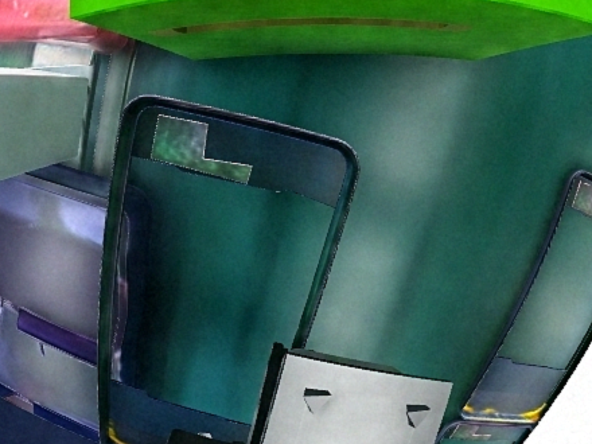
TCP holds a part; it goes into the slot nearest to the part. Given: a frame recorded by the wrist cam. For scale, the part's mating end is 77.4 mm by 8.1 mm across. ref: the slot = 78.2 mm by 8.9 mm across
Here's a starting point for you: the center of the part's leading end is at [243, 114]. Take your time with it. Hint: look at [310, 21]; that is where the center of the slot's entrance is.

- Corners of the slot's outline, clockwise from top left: [170, 28], [449, 24], [439, 29], [181, 34]
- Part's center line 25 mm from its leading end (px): [225, 191]
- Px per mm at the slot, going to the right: 3.6
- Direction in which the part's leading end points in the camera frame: [0.24, -0.94, -0.24]
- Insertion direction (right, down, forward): [-0.03, -0.96, -0.28]
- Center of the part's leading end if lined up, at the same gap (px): [312, 112]
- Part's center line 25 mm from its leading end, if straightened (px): [247, 193]
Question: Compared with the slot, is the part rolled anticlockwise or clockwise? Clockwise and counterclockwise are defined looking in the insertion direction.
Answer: Clockwise
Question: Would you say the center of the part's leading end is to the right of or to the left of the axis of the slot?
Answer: Left
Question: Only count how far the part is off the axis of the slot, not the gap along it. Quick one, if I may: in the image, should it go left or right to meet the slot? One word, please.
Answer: right
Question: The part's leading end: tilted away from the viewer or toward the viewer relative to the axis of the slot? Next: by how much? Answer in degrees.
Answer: Away, 1°
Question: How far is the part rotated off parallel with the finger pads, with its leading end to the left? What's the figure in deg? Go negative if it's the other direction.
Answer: 0
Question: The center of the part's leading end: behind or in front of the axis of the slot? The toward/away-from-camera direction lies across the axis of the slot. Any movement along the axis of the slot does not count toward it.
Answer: Behind
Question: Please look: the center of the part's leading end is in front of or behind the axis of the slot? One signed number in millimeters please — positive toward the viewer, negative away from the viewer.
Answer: -9.7
